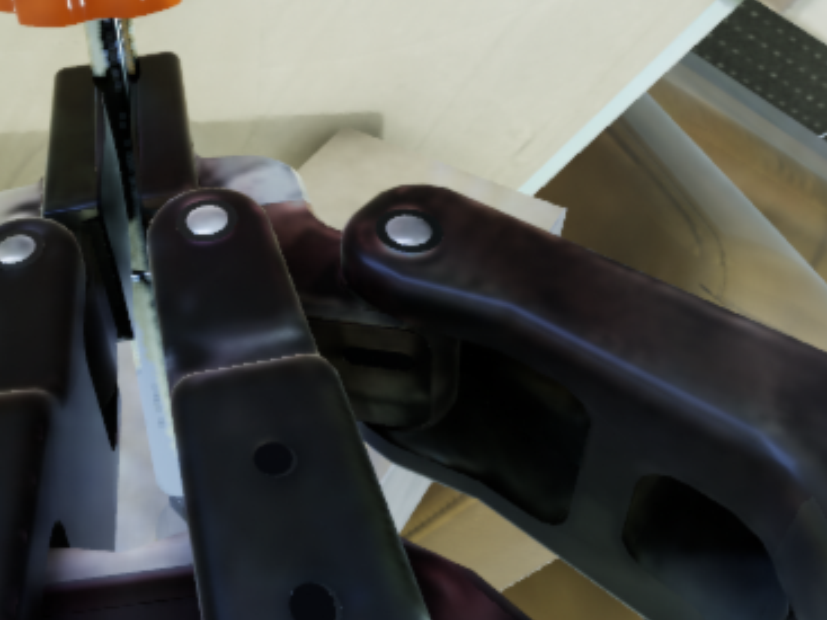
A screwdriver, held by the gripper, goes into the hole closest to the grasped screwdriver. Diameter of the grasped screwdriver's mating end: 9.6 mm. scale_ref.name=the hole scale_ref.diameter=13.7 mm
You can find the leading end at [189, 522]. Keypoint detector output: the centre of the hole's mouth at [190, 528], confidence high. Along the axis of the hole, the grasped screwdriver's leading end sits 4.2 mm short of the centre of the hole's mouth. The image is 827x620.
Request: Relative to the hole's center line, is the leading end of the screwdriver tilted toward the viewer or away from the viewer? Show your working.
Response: If it were straight, the screwdriver would be seen about 28° from end-on
It's seen about 38° from end-on
Its rear end leans 38 - 28 = 10° away from the viewer, so its leading end points toward the viewer
Answer: Toward
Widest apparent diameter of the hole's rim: 72 px
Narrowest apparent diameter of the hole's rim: 69 px
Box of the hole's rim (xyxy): [155, 494, 226, 564]
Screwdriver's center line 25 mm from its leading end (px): [173, 425]
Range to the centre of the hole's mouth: 17.3 cm
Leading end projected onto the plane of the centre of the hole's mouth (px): [191, 533]
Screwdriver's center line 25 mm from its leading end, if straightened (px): [176, 447]
